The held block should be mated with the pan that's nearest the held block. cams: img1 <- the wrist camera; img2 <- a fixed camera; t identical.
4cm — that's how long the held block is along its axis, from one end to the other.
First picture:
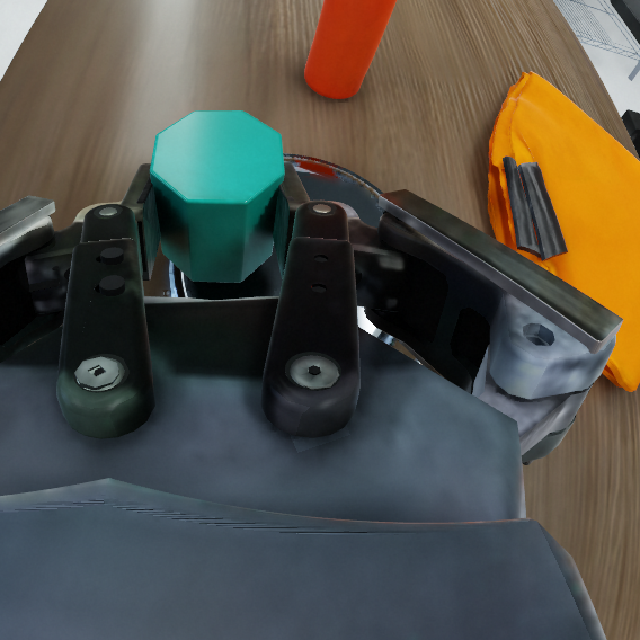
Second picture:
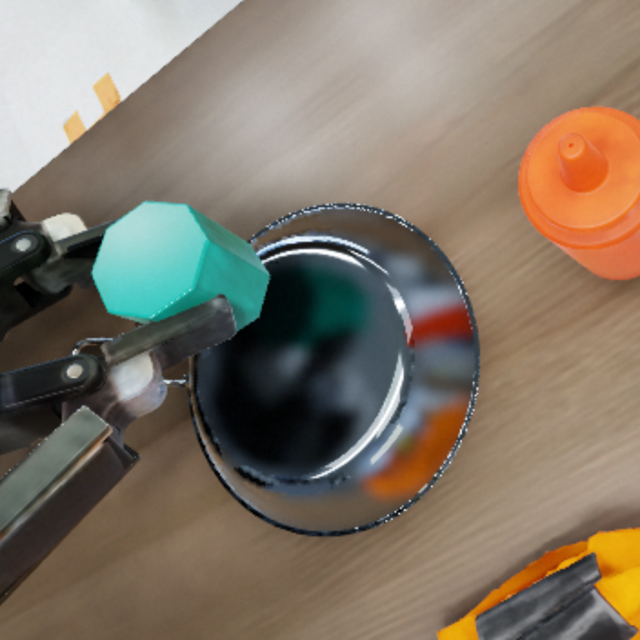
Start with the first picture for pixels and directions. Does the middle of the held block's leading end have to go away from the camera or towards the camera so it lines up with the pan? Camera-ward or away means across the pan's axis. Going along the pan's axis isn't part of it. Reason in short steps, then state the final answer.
The first picture: leading end at (218, 235), pan at (299, 257)
The second picture: leading end at (219, 290), pan at (290, 360)
Let g be the gap along the axis, d the offset away from the first picture's camera, and s the offset to the right in the first picture
s ≈ -30.5 mm
In the first picture it looks -3.3 mm out along the axis: 0.45 g + 0.88 d + 0.17 s = -3.3
In the second picture it looks 27.9 mm out along the axis: 0.55 g - 0.73 d - 0.4 s = 27.9
Solving: g = 18.7 mm, d = -7.4 mm
Answer: away

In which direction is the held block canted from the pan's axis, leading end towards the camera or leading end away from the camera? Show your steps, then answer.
Leading end at (218, 235)
30 mm back along its center line: (218, 175)
If it were straight, that would be at (219, 187)
The difference has a component of 13.1 px away from the camera
At about 2.86 px/mm, that's 13.1 / 2.86 = 4.6 mm
Its rear end leans asin(4.6 / 30) = 9° that way, so its leading end points towards the camera
Answer: towards

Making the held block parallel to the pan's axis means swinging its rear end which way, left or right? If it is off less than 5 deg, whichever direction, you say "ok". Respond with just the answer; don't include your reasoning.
ok

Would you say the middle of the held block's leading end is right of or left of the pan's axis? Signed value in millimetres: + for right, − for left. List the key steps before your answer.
Leading end at (218, 235), pan at (299, 257)
Gap along the axis ≈ 18.7 mm
Pushed straight on, it lands at (217, 258)
Its miss has a component of 79.7 px left
Scale that way ≈ 2.62 px/mm
Offset = 79.7 / 2.62 = 30.4 mm
Answer: -30.4
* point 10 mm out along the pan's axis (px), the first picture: (303, 245)
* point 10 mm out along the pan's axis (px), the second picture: (274, 359)
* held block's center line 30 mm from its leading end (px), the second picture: (168, 267)
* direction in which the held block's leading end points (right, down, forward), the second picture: [0.20, 0.27, 0.94]
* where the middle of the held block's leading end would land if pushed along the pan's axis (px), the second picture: (251, 297)

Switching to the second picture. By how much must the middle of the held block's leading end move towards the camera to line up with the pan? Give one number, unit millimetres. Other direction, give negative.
23.0
